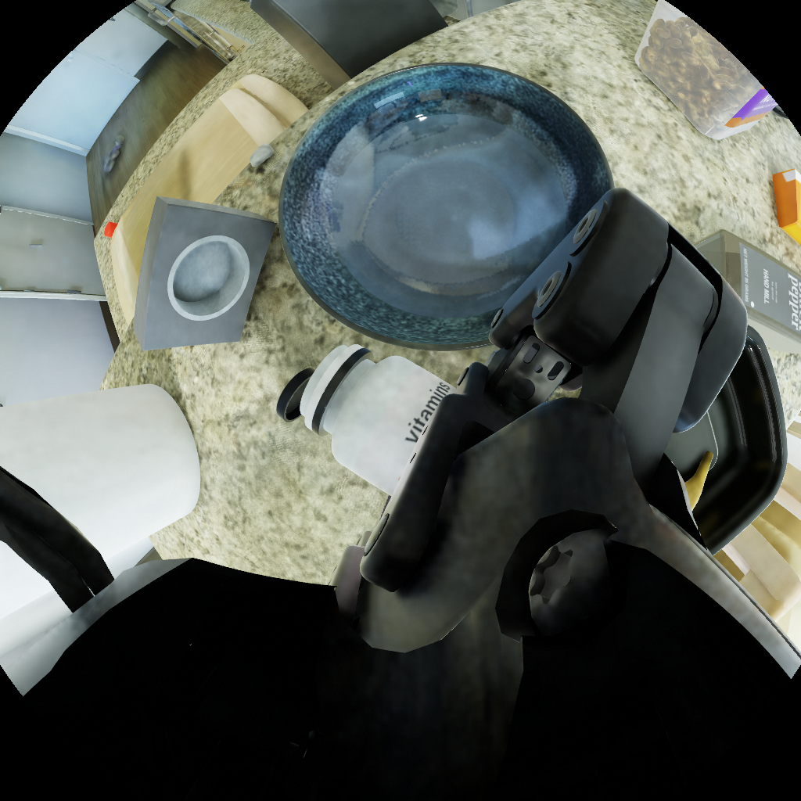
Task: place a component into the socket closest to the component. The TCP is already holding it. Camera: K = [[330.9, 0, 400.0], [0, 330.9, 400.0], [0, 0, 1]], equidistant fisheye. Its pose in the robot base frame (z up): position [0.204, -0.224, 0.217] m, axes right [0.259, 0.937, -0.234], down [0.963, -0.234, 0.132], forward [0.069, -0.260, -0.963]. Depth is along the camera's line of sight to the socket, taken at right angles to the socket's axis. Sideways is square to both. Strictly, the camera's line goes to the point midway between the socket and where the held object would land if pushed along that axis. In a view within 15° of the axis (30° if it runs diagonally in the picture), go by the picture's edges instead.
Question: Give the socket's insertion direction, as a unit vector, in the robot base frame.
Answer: [-0.73, -0.64, -0.24]

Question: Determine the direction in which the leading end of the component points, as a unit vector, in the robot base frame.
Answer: [-0.71, -0.70, 0.05]

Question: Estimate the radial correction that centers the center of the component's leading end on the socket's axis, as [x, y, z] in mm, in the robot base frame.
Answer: [1.8, -2.1, 0.2]

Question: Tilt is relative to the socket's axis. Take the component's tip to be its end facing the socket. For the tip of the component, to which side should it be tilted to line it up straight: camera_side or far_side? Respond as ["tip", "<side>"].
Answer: ["tip", "far_side"]

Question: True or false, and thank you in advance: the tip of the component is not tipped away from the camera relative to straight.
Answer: True

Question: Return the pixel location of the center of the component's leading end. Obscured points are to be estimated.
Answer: (324, 381)

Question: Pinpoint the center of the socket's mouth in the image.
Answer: (210, 279)

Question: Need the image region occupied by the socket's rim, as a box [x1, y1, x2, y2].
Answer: [173, 241, 245, 315]

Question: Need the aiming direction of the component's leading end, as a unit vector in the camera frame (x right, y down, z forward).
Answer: [-0.85, -0.52, 0.08]

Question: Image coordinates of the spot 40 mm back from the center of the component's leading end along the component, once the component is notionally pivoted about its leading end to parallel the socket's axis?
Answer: (394, 442)

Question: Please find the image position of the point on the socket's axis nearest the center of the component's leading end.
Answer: (321, 386)
